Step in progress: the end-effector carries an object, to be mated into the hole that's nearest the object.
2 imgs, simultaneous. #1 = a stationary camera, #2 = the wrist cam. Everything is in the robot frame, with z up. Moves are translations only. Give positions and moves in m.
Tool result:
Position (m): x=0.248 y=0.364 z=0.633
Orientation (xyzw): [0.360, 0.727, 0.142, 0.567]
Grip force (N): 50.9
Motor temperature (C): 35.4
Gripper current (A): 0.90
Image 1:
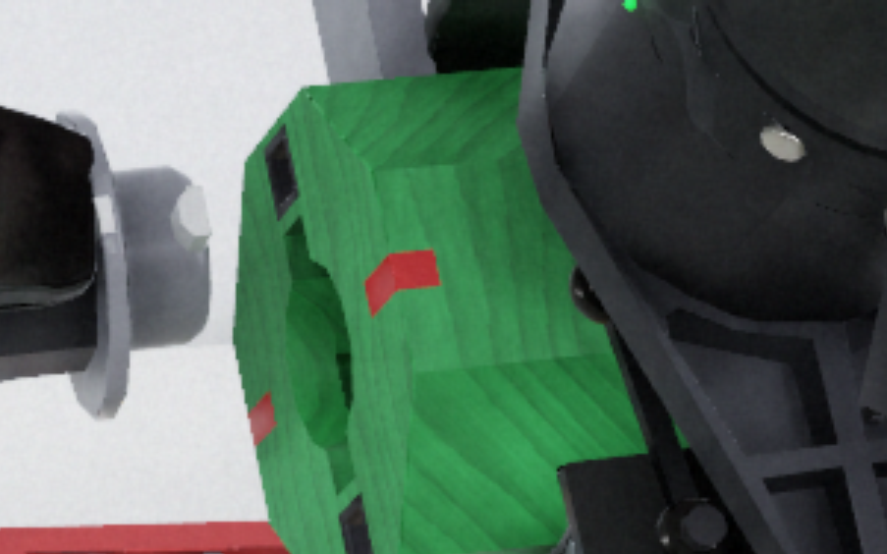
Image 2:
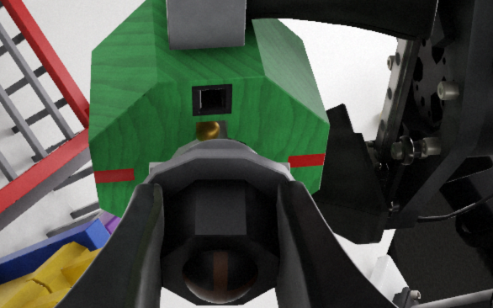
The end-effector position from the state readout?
x=0.248 y=0.364 z=0.633
